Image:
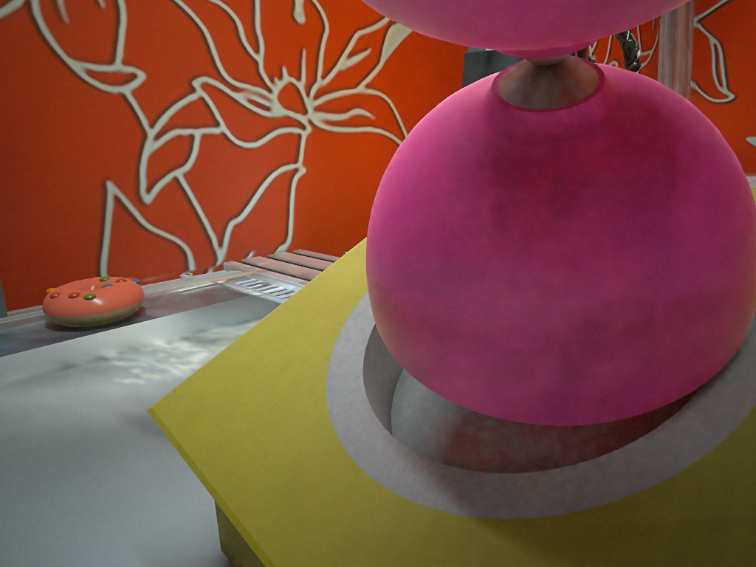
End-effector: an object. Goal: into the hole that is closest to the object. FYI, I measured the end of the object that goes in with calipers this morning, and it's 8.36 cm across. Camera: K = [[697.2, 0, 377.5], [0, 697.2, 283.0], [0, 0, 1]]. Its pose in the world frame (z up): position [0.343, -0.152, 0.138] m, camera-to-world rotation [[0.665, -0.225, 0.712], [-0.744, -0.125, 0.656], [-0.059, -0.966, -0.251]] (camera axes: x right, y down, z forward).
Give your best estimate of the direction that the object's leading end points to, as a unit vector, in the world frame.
[0.46, 0.22, -0.86]
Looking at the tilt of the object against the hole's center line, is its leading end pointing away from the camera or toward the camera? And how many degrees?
Away, 8°
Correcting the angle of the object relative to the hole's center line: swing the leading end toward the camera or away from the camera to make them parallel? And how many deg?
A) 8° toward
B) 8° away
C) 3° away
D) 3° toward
A
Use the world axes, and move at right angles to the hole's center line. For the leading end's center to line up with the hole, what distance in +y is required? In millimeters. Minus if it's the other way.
5
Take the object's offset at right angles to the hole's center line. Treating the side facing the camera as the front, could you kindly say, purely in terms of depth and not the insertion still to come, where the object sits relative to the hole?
Behind it
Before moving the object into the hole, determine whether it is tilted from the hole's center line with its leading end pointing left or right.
Left
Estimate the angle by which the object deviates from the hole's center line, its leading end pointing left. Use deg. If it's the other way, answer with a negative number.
10
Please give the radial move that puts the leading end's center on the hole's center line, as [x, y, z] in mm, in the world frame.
[-5.7, 5.5, -3.1]
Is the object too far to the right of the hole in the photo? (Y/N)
Y
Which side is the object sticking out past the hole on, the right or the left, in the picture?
right
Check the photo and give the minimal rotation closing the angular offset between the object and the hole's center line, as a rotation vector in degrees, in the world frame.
[-11, 0, -6]
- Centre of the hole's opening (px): x=529, y=321
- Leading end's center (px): x=551, y=269
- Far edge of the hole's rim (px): x=502, y=226
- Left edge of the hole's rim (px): x=362, y=369
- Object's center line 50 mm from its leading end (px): x=546, y=69
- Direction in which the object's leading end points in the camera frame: [0.19, 0.70, 0.69]
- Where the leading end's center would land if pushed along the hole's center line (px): x=562, y=306
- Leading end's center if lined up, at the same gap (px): x=516, y=285
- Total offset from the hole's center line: 9 mm
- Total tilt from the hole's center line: 13°
